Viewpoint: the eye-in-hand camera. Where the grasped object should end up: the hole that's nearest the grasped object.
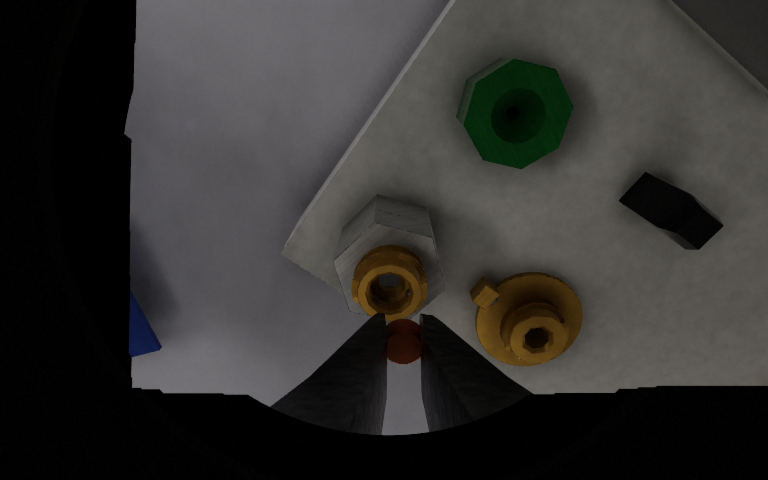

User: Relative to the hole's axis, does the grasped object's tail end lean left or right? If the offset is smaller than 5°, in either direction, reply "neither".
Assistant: neither
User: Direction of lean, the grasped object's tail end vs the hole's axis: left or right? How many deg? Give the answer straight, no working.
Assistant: 1° right
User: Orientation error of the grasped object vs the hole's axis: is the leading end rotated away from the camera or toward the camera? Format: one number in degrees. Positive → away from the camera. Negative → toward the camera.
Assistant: +1
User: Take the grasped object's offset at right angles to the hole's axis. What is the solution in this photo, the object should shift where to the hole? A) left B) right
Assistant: A
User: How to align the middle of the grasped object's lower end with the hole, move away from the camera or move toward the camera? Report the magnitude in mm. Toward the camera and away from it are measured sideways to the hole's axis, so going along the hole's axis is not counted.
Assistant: 5 mm toward
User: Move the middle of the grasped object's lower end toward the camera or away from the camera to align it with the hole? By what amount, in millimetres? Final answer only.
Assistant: 5 mm toward
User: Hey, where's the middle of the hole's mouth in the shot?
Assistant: (389, 294)
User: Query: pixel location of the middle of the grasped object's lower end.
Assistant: (402, 334)
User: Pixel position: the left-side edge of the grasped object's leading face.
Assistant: (381, 335)
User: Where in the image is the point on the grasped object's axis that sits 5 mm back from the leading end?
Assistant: (403, 344)
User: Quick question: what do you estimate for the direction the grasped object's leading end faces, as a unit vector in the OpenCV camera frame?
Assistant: [0.01, -0.35, 0.94]
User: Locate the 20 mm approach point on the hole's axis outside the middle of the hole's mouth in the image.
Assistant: (388, 328)
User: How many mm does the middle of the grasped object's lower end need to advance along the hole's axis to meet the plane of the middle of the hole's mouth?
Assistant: 14 mm
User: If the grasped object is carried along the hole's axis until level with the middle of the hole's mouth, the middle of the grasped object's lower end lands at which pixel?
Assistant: (402, 309)
